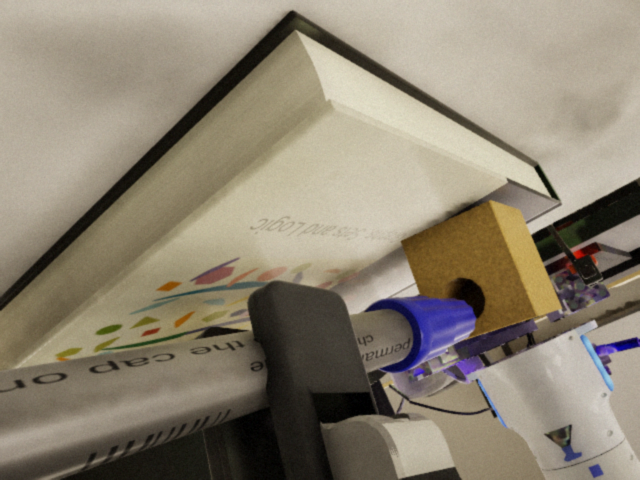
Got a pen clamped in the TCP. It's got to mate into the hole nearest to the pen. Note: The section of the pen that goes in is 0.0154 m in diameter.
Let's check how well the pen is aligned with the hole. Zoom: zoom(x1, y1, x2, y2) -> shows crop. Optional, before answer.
zoom(400, 220, 570, 390)
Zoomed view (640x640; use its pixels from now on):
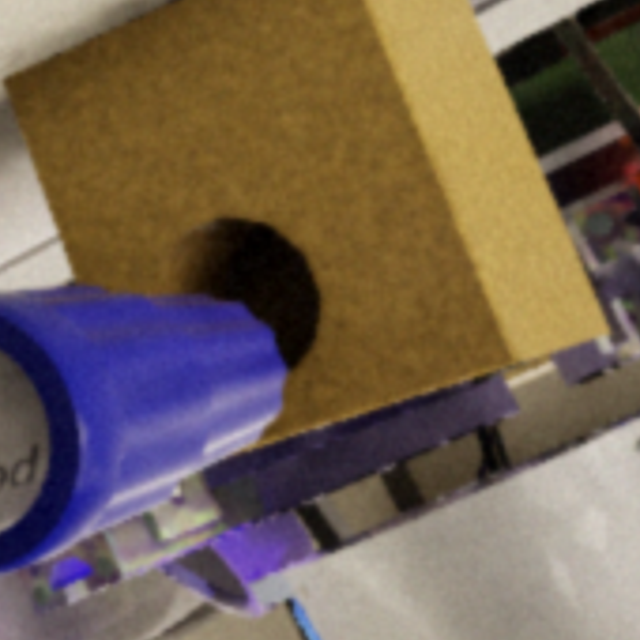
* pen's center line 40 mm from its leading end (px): (20, 420)

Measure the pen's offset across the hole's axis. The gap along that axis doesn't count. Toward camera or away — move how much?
2.9 mm away from the camera.
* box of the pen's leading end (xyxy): [147, 296, 291, 446]
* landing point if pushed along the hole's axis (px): (276, 358)
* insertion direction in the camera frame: [0.57, 0.04, 0.82]
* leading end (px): (218, 371)
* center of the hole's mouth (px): (234, 303)
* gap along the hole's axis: 1.55 cm

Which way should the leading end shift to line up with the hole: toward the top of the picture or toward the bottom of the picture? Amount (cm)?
up, 0.58 cm

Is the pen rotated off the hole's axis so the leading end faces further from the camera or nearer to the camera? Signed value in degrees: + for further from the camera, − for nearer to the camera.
-0.2
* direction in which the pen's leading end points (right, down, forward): [0.57, 0.03, 0.82]
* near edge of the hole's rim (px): (319, 287)

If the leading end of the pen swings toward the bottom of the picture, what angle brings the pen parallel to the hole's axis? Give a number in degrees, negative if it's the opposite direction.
+0.6

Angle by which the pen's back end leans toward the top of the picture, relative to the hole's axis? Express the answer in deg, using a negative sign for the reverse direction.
-0.6
